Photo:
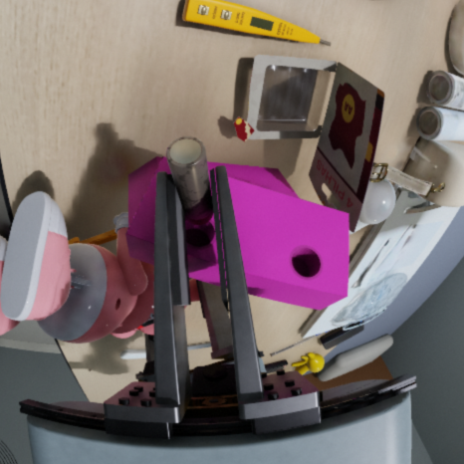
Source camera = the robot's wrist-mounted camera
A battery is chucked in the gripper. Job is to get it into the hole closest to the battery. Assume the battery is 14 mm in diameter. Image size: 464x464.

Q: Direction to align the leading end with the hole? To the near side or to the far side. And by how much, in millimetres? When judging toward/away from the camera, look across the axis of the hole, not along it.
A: 4.3 mm to the near side
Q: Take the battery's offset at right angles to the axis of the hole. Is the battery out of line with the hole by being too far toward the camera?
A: No
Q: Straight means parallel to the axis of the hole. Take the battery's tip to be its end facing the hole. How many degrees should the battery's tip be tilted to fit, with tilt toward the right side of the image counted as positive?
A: -12.1°
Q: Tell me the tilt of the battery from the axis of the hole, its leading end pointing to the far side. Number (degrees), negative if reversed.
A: 7.3
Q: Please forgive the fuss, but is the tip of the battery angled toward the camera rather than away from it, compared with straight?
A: No
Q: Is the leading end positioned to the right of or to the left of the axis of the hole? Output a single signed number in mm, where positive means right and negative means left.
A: -1.9
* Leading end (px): (199, 213)
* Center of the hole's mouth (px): (198, 231)
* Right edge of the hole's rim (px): (214, 236)
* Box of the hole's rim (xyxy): [181, 216, 214, 246]
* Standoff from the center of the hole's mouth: 10.6 mm
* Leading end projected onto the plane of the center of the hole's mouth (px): (196, 223)
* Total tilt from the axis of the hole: 14.1°
